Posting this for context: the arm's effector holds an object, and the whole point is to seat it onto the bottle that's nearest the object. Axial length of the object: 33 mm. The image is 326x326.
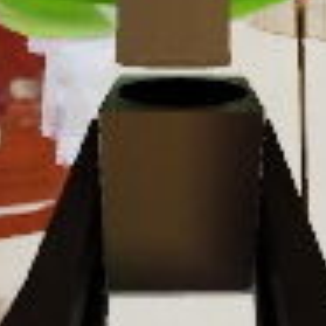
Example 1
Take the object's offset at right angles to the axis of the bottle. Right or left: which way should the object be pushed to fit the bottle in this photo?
It should be pushed to the left.
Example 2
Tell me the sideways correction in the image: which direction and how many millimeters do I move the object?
Left, 1.6 mm
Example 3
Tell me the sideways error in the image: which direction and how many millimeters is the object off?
Right, 1.6 mm
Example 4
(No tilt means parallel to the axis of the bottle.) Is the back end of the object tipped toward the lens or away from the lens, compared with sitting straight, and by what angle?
Away from the lens, 16°
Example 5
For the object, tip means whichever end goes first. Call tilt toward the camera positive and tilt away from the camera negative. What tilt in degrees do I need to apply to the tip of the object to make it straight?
-16°
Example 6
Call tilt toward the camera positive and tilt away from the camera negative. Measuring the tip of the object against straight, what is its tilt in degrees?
+16°
